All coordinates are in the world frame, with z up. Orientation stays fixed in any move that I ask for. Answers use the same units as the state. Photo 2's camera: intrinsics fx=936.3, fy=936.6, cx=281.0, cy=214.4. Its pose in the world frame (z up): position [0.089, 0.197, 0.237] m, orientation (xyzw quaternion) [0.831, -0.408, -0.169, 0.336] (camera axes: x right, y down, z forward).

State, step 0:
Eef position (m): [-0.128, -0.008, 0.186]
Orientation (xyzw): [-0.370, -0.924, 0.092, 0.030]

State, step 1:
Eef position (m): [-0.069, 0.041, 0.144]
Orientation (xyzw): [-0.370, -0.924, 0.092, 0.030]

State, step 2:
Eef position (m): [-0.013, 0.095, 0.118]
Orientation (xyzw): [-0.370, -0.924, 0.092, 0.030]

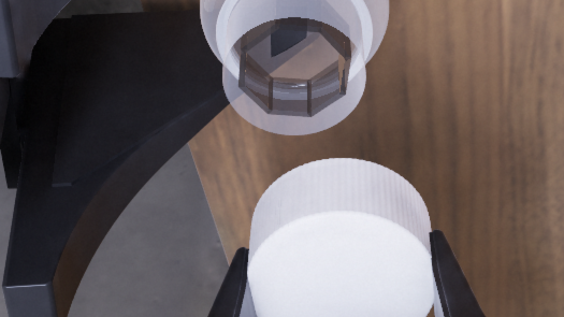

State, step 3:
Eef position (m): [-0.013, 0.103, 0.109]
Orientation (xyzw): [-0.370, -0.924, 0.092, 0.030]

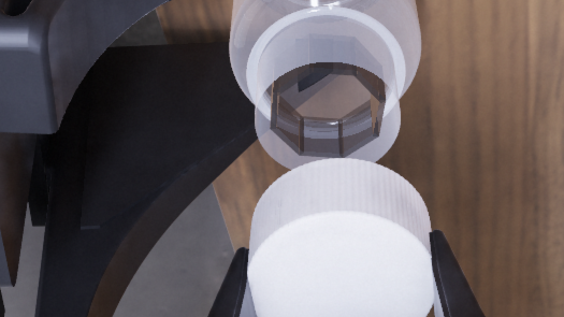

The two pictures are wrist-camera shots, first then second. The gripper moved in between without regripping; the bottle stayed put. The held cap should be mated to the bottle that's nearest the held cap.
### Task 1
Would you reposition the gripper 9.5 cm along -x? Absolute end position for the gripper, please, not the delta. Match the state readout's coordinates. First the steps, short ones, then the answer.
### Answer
Now at [-0.013, 0.103, 0.109]
Move by [-0.095, 0.000, 0.000]
x: -0.013 - 0.095 = -0.108
y: 0.103 + 0.000 = 0.103
z: 0.109 + 0.000 = 0.109
=> [-0.108, 0.103, 0.109]
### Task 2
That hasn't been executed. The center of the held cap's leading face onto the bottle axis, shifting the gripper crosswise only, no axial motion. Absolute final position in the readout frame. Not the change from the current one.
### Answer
[-0.006, 0.111, 0.109]
